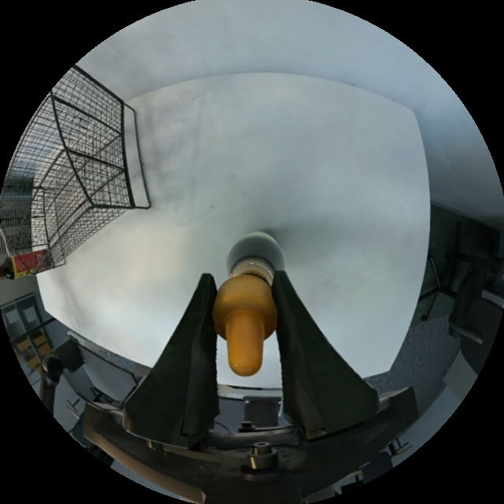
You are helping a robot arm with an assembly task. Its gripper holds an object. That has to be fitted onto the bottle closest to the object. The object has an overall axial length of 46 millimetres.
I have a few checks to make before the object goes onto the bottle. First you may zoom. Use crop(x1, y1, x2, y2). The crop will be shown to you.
crop(130, 260, 300, 430)
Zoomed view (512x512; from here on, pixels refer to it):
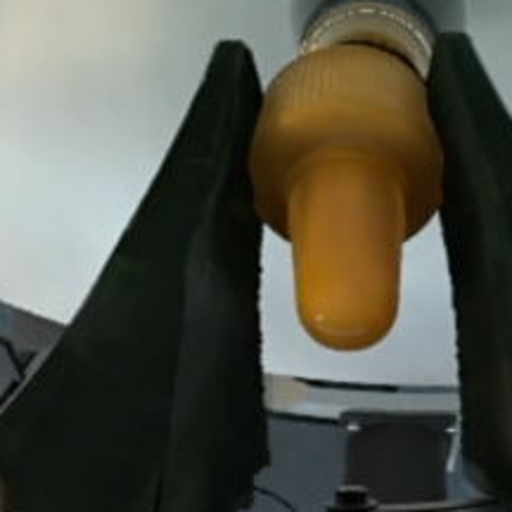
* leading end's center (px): x=346, y=123
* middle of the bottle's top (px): x=361, y=105
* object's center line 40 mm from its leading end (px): x=347, y=298
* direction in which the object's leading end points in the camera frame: [-0.04, -0.27, 0.96]
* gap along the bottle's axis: 5.0 mm
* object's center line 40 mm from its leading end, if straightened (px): x=309, y=269
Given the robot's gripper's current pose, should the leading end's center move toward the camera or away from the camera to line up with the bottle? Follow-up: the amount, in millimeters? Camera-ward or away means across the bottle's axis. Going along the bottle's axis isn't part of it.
toward, 1.9 mm
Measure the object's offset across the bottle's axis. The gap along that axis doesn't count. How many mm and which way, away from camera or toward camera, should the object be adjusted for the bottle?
1.9 mm toward the camera.
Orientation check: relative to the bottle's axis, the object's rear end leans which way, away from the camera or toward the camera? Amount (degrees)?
away, 5.4 degrees
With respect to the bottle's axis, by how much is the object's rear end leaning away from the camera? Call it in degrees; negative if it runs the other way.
5.4
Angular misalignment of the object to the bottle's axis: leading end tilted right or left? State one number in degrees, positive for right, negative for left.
-7.0
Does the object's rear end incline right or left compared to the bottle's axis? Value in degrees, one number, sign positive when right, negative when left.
7.0
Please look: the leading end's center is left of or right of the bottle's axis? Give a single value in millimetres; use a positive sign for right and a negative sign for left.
-1.9
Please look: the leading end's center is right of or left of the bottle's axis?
left
